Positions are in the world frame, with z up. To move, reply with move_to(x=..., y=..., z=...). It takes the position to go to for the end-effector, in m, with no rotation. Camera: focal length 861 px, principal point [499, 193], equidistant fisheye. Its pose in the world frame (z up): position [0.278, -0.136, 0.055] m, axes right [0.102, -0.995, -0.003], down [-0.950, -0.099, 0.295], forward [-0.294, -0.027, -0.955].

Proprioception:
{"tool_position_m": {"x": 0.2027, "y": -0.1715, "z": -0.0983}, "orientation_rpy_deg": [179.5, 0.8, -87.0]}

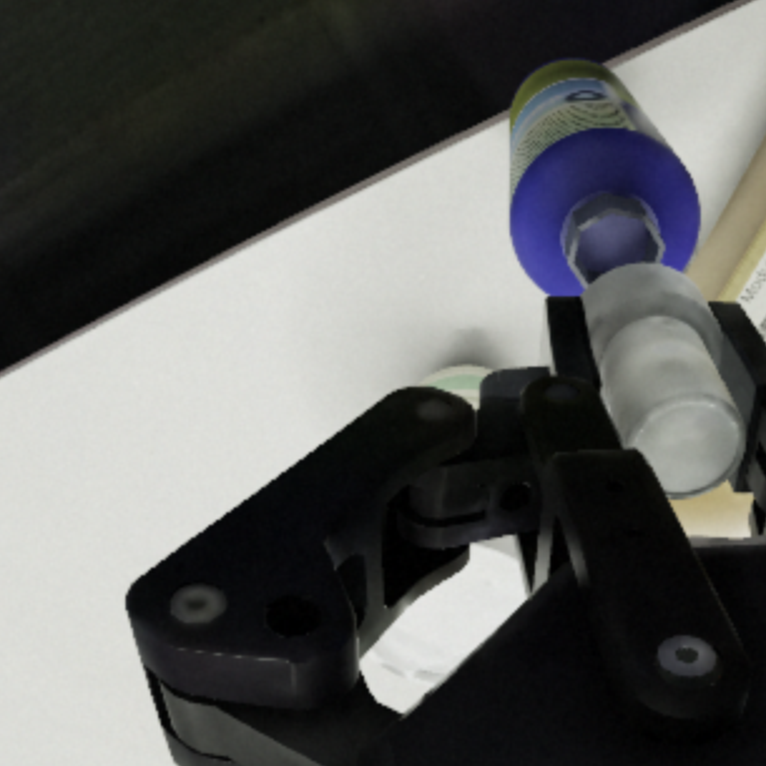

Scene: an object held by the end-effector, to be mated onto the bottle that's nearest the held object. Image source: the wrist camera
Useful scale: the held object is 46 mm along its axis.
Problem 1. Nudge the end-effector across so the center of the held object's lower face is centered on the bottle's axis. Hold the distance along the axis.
move_to(x=0.2051, y=-0.1709, z=-0.0983)

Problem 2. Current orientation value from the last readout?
[179.5, 0.8, -87.0]

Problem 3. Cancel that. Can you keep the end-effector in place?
move_to(x=0.2027, y=-0.1715, z=-0.0983)
